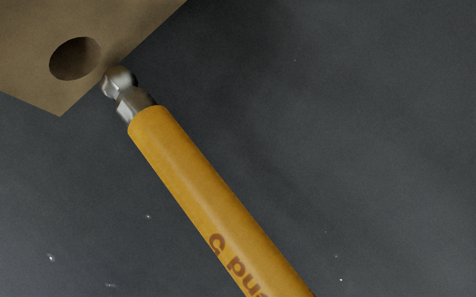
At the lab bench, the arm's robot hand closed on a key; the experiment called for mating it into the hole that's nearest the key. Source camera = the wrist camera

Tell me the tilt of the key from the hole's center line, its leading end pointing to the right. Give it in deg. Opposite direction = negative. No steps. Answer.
1
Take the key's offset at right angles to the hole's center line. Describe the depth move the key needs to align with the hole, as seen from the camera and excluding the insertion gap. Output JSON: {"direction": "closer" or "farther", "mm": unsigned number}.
{"direction": "closer", "mm": 6.0}
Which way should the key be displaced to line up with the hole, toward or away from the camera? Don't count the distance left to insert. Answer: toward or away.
toward
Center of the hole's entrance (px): (76,59)
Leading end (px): (112,75)
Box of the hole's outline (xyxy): [48, 36, 101, 80]
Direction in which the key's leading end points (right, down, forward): [-0.60, -0.72, 0.34]
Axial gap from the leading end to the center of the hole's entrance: 2.2 mm
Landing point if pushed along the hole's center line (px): (106,67)
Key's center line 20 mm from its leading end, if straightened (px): (175,156)
